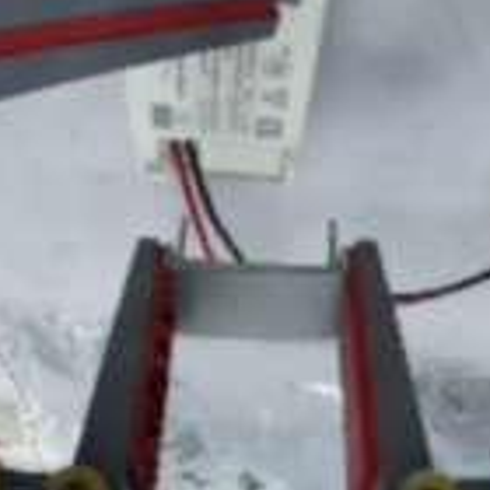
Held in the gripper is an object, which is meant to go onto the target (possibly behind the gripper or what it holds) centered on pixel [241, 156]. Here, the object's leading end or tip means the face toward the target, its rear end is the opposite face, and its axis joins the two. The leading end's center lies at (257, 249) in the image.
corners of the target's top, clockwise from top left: (199, 135), (285, 141), (280, 176), (198, 170)
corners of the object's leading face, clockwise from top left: (181, 215), (335, 218), (327, 280), (187, 277)
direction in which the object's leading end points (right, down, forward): [0.08, -0.69, 0.72]
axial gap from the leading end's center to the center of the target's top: 16.5 mm
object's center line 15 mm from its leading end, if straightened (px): (255, 303)
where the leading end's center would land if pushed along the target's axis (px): (260, 195)

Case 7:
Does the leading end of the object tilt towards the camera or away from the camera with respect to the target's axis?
away

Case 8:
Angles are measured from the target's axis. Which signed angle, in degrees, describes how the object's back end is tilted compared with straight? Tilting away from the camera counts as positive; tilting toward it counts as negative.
-10°

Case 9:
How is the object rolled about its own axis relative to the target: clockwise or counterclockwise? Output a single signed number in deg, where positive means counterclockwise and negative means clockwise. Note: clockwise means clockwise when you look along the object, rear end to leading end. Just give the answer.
+4

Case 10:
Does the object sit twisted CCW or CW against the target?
It sits twisted 4° CCW.

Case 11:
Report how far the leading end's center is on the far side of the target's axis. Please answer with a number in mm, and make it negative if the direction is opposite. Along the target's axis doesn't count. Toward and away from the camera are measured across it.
+14.9

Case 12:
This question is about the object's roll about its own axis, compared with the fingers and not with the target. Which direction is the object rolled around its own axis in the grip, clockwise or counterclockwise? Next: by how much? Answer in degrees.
0°
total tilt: 10°
